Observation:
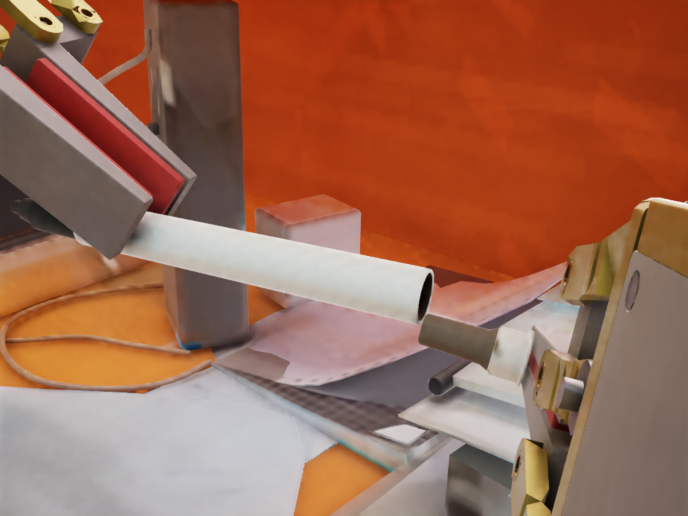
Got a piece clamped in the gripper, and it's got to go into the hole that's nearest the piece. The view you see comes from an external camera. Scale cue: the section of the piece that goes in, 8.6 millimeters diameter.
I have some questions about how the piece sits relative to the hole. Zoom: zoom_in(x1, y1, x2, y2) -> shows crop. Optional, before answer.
zoom_in(380, 250, 570, 440)
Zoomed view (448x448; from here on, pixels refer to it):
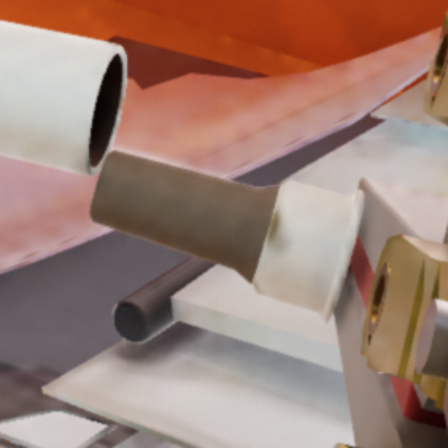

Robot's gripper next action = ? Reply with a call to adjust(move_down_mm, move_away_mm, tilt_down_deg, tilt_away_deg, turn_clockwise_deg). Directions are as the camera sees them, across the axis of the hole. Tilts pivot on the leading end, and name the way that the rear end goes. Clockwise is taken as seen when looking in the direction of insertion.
adjust(-8.1, 2.4, -4, -9, 0)

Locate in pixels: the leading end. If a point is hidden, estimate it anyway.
(98, 184)

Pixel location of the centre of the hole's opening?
(107, 111)

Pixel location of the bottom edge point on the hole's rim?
(94, 168)

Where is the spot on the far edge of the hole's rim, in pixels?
(119, 114)

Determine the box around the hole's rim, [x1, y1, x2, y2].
[88, 53, 124, 168]

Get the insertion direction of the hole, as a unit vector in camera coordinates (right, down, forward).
[-0.93, -0.19, 0.32]

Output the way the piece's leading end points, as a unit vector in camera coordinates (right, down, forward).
[-0.95, -0.28, 0.17]

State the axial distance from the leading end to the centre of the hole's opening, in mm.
1.3 mm

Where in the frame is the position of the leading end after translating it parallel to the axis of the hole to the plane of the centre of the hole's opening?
(86, 181)

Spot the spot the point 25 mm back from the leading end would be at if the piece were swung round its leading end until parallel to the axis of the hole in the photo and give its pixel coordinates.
(326, 235)

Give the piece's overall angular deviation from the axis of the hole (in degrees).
10°
